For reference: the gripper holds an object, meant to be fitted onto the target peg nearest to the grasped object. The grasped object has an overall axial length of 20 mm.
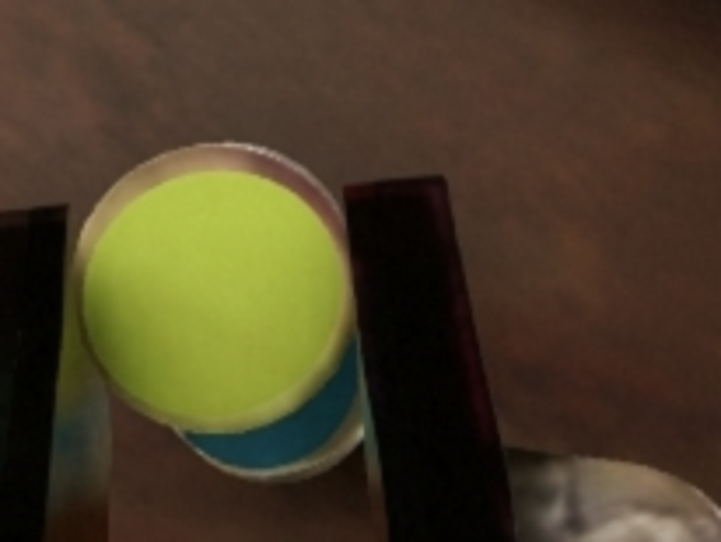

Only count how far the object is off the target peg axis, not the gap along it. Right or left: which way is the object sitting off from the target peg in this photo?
left
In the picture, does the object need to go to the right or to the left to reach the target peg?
It needs to go to the right.
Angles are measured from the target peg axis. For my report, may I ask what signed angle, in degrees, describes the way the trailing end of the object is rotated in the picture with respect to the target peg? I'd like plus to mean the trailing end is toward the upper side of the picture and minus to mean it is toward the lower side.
-11.4°
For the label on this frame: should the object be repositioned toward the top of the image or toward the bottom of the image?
Bottom
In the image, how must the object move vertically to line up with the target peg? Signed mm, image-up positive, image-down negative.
-5 mm
